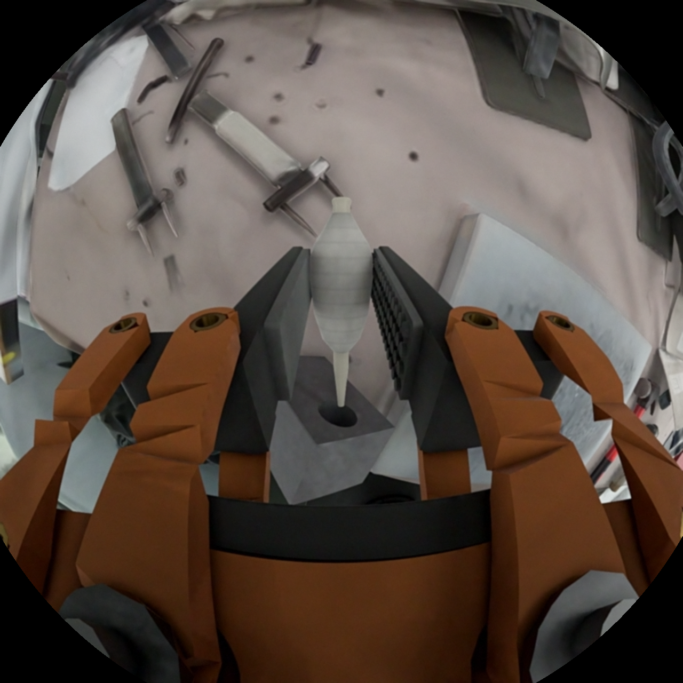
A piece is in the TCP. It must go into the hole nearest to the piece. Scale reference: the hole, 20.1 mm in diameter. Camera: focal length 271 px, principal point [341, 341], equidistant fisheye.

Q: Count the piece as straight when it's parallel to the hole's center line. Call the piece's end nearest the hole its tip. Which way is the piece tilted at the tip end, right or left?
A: Right
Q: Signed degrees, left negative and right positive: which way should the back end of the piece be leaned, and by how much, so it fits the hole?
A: +19.0°
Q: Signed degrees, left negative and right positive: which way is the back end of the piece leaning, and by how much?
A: -19.0°
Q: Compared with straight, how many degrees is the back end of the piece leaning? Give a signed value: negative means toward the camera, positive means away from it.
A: -5.2°
